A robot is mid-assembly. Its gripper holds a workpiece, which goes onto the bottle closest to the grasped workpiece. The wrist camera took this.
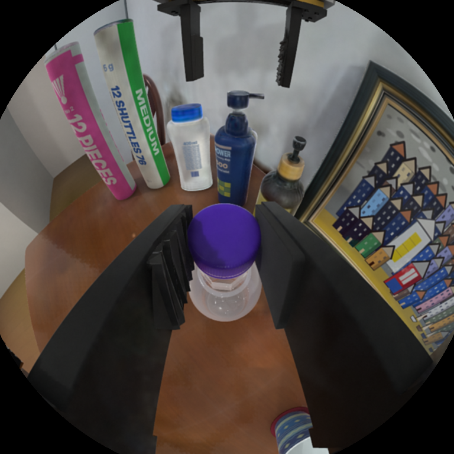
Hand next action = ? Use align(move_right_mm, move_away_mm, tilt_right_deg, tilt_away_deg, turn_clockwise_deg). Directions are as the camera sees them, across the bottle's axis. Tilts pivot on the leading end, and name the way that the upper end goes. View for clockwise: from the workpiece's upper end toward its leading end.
align(-0.4, -5.0, 0, -3, 0)

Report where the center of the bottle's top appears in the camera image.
[223, 262]

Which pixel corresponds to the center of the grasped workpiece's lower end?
[224, 249]

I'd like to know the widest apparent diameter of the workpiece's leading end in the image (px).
63 px

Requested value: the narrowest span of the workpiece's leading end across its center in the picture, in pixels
57 px

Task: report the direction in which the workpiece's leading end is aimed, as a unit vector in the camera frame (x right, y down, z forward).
[-0.01, 0.53, 0.85]

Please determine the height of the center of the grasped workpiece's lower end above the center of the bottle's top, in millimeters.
5 mm

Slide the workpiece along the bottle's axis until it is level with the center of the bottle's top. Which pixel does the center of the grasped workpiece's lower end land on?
[224, 252]

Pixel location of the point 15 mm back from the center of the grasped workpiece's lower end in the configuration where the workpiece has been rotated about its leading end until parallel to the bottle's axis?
[224, 234]
